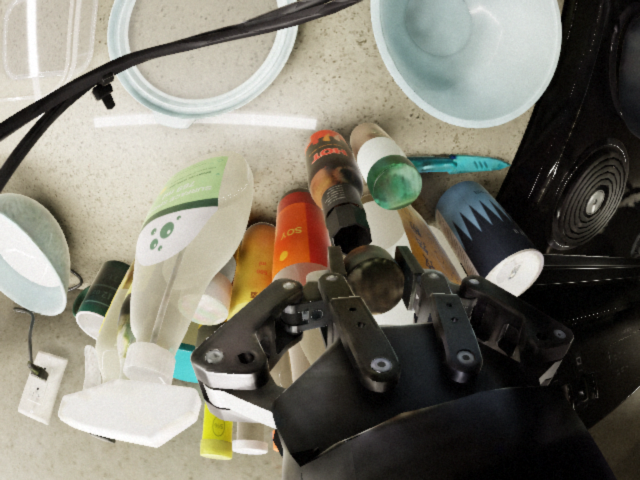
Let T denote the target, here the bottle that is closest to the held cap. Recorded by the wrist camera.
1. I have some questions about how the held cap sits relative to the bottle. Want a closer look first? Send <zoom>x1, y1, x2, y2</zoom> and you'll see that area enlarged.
<zoom>280, 190, 420, 330</zoom>
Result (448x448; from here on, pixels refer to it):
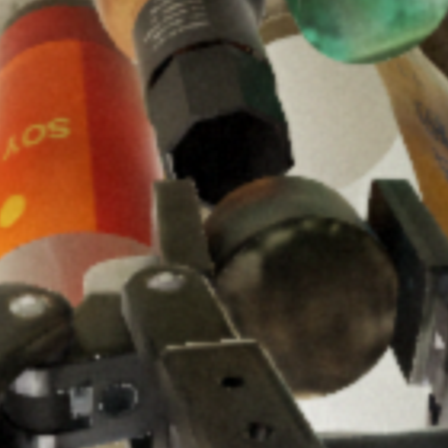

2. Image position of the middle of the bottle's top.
[228, 159]

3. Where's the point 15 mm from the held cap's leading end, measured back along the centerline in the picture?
[295, 292]

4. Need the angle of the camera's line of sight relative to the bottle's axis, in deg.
42°

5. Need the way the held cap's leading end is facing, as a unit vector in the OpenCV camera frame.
[-0.01, -0.26, 0.96]

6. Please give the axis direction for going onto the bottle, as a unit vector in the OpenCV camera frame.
[-0.09, -0.64, 0.76]

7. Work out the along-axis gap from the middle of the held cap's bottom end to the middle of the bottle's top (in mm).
25.1 mm

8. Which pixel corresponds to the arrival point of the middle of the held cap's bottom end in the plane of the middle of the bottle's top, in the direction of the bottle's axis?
[256, 173]

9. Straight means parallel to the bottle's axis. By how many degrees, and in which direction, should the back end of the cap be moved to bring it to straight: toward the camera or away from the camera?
25°, away from the camera

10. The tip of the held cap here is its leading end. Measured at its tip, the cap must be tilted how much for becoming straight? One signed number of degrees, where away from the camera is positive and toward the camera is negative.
-25°

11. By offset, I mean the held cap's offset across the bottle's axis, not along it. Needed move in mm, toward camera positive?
5.7 mm

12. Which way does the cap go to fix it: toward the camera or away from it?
Toward the camera, 5.7 mm.
